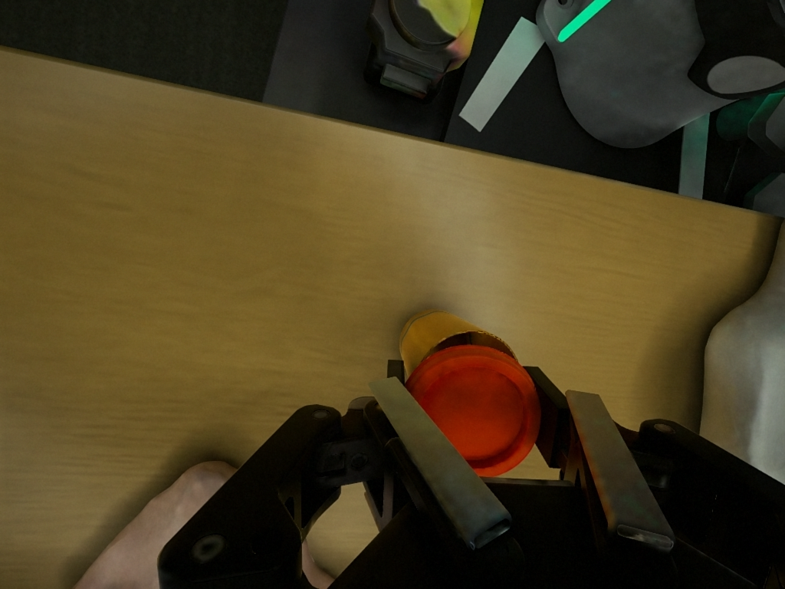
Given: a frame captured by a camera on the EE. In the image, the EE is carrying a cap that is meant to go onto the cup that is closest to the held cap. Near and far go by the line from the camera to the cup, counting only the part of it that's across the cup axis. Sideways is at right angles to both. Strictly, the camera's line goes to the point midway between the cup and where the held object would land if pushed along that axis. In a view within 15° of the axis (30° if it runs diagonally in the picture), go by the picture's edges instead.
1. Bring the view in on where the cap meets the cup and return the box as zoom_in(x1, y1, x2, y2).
zoom_in(290, 290, 540, 540)
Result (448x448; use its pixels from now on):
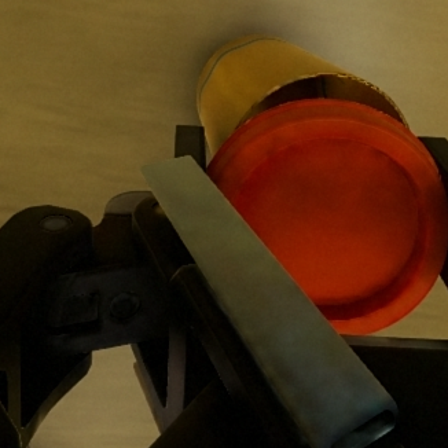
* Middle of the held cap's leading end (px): (320, 215)
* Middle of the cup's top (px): (323, 169)
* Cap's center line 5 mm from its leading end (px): (325, 226)
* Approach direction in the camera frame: [-0.22, -0.13, 0.97]
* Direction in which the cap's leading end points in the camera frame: [-0.03, -0.19, 0.98]
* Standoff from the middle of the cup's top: 7.2 mm
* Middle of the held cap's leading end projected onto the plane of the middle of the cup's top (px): (307, 201)
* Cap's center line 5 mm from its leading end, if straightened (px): (330, 225)
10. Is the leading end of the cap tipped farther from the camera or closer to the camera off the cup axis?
Farther
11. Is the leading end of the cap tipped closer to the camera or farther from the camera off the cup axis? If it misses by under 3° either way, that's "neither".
Farther
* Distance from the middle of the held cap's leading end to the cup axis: 7.9 mm
